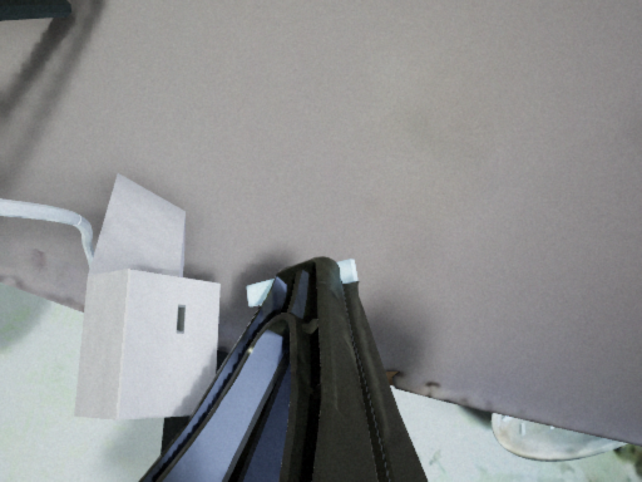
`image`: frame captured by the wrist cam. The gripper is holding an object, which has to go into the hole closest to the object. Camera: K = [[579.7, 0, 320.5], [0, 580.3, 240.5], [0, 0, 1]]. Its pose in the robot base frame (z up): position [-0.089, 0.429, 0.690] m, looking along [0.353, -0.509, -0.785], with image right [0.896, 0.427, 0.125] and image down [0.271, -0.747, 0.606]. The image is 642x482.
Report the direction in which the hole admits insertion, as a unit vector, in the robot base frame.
[-0.44, -0.75, -0.50]

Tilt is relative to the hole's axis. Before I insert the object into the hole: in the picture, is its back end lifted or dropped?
Lifted

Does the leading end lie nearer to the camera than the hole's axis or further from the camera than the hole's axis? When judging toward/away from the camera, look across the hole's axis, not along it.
Further

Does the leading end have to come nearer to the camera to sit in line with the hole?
Yes

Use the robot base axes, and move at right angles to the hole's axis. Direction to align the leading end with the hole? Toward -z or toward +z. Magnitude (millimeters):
6.9 mm +z

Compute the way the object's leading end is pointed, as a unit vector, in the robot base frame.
[-0.35, -0.81, -0.47]

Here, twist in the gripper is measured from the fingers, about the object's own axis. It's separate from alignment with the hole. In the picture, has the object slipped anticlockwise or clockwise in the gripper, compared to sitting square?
anticlockwise

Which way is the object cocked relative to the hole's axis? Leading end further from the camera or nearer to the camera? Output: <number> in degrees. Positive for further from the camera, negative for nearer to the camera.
4

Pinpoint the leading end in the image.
(249, 296)

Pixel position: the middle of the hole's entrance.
(181, 319)

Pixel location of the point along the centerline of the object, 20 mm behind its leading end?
(311, 280)

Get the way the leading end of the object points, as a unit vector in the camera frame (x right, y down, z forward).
[-0.72, 0.23, 0.66]

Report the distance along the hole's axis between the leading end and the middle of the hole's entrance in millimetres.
14.0 mm

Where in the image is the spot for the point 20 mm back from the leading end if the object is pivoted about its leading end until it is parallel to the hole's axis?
(317, 288)

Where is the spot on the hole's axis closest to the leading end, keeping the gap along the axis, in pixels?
(222, 315)

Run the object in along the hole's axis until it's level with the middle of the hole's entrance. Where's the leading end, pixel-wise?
(208, 300)
